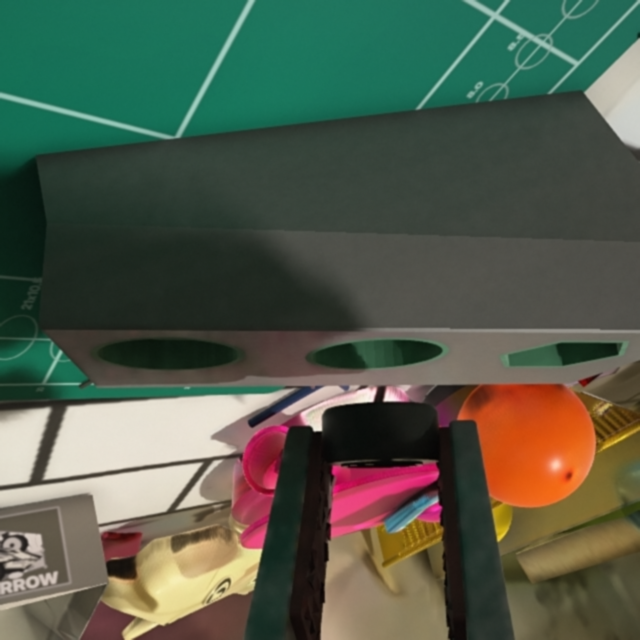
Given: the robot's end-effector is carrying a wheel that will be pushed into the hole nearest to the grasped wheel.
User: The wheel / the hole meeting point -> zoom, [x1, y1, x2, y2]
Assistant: [210, 300, 500, 590]
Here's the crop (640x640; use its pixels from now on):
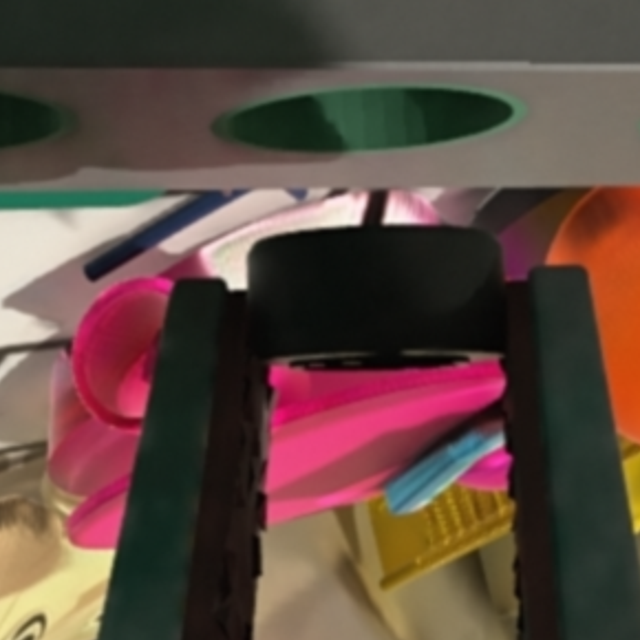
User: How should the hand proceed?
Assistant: Shift the wheel 3.4 mm away from the viewer. Then push it straight in.
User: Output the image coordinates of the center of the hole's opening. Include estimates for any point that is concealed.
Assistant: x=367, y=122
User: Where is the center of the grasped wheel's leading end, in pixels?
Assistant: x=373, y=241
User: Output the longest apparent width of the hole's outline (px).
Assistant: 290
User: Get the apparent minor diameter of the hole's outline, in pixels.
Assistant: 62
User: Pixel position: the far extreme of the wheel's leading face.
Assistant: x=374, y=258
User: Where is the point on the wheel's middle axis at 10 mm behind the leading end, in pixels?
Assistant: x=378, y=349
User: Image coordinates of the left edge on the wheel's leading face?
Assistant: x=245, y=246
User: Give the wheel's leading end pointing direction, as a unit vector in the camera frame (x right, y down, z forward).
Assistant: [-0.02, -0.96, 0.27]
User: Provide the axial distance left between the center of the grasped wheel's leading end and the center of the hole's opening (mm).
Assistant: 12.4
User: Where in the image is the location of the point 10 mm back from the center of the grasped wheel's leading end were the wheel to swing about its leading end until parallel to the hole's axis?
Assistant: x=380, y=349
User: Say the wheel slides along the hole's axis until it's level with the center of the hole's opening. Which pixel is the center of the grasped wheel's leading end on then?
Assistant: x=365, y=115
